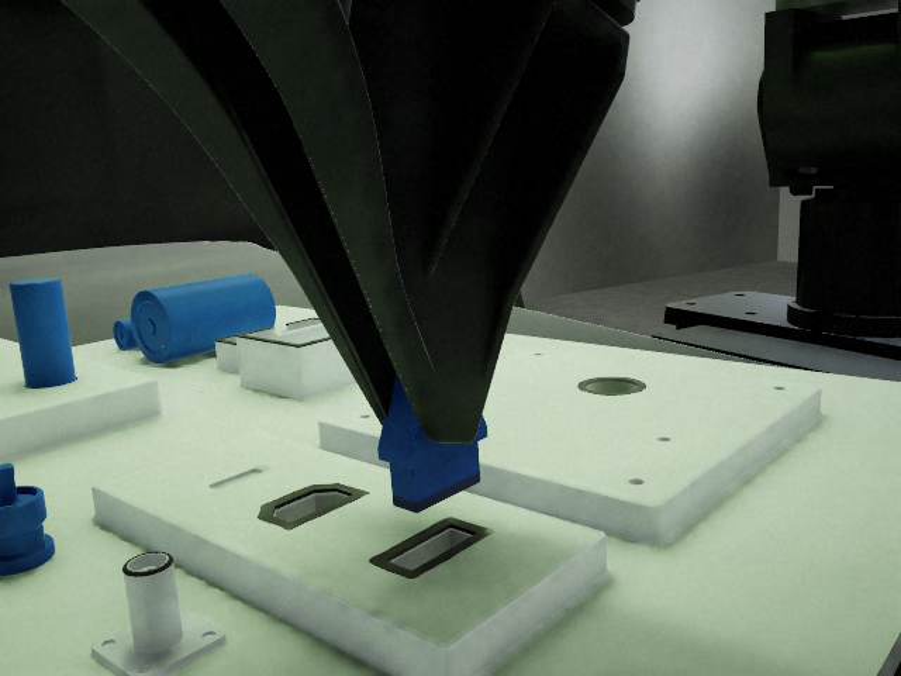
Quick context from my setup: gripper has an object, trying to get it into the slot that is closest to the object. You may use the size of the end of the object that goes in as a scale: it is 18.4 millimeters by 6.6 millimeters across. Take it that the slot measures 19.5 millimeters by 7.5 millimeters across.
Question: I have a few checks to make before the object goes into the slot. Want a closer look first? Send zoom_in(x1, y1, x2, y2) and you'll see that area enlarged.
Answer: zoom_in(330, 430, 520, 620)
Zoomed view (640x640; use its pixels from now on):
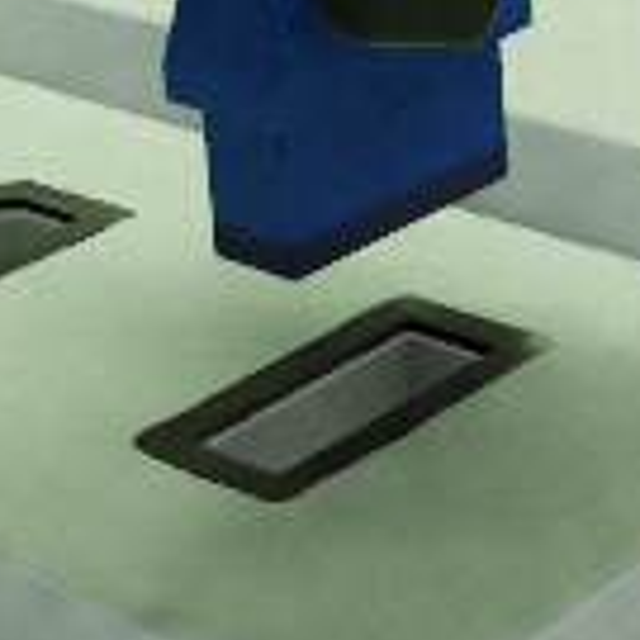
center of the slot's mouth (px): (346, 391)
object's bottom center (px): (365, 214)
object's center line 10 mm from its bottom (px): (353, 53)
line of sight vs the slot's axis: 64°
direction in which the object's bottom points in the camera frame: [0.07, 0.98, 0.21]
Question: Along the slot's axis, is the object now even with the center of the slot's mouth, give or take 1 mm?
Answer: no
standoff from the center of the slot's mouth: 9.3 mm
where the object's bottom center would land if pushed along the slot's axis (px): (373, 360)
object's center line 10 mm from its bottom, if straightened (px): (356, 53)
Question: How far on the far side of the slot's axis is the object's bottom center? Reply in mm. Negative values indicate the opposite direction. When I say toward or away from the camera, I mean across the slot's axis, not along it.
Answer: 3.8
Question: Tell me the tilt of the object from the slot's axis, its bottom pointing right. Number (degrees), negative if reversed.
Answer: 1
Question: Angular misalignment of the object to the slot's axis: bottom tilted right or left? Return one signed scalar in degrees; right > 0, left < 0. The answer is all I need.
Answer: 1
